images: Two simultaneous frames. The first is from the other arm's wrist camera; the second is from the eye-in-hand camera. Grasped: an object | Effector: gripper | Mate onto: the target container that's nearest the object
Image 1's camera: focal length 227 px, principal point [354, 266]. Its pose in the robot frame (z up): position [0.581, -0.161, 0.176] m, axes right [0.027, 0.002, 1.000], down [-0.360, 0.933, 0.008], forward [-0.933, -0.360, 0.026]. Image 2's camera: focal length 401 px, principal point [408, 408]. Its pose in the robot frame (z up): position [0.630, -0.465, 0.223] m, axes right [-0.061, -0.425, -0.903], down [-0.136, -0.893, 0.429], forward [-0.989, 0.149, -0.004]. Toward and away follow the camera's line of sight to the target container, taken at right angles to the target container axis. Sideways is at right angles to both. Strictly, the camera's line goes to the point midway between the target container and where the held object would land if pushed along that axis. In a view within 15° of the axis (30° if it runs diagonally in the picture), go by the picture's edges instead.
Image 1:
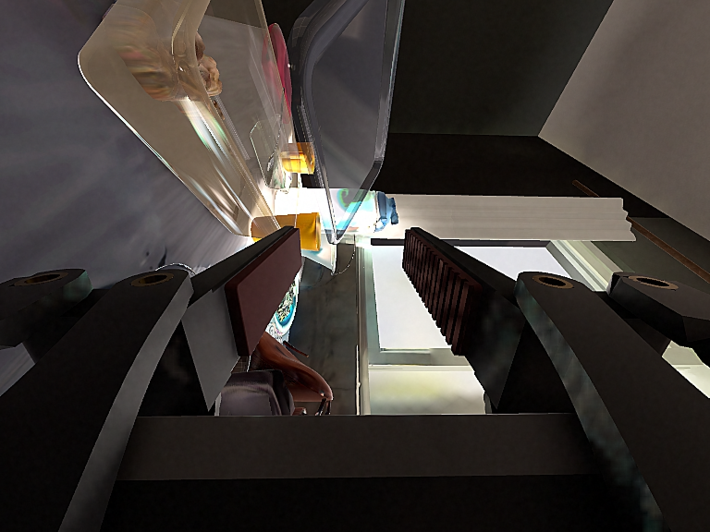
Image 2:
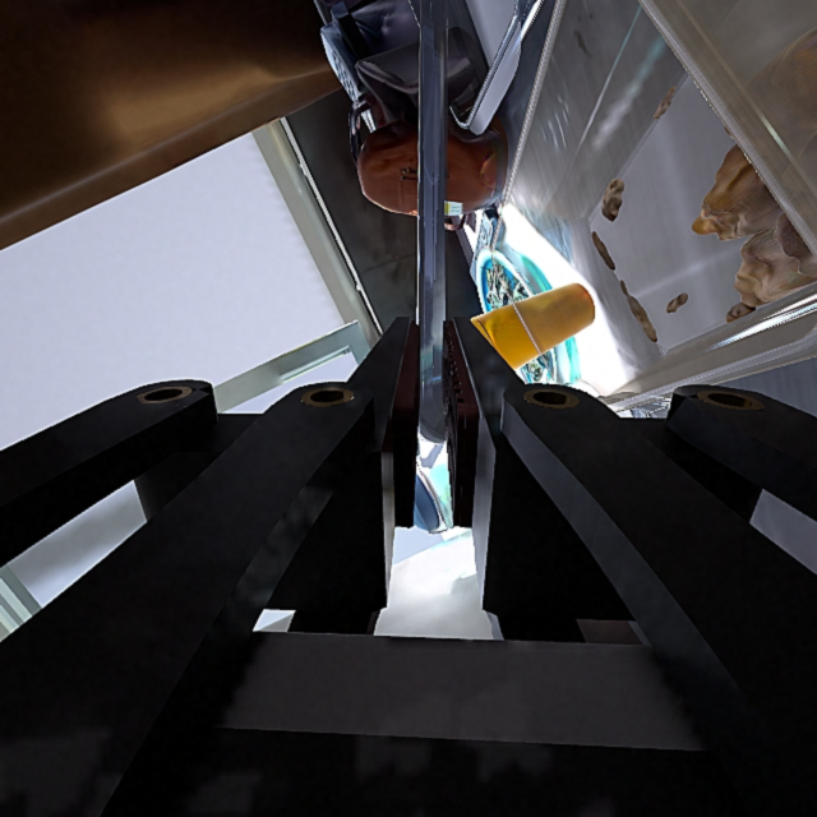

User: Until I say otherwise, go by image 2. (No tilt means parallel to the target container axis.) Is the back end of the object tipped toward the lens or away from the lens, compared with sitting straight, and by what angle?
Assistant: Away from the lens, 7°

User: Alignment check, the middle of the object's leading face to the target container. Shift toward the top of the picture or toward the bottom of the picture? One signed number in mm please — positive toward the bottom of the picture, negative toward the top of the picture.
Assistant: 15.8

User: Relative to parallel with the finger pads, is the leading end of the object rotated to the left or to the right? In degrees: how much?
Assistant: 90° right

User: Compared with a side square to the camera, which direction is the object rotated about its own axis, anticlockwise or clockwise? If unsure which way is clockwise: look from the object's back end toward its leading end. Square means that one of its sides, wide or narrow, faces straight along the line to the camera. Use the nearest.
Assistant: Anticlockwise

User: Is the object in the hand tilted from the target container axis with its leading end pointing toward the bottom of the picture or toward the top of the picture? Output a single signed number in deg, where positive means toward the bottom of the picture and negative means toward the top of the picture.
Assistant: 25

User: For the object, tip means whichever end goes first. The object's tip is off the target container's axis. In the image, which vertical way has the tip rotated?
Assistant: Down

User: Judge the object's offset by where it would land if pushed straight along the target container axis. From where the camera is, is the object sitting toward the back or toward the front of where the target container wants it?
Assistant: front

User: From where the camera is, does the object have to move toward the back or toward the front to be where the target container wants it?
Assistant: back

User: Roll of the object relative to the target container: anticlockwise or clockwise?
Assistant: Anticlockwise

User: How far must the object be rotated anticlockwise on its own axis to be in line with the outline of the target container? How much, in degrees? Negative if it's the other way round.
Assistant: -3
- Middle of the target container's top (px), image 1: [274, 139]
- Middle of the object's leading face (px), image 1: [354, 138]
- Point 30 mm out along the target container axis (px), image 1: [300, 140]
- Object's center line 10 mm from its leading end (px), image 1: [362, 141]
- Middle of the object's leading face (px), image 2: [437, 314]
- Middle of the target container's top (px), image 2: [579, 275]
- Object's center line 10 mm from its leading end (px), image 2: [421, 314]
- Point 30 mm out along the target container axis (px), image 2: [536, 295]
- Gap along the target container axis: 94.2 mm
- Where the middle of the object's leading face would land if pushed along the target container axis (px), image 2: [577, 247]
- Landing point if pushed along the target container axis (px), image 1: [269, 136]
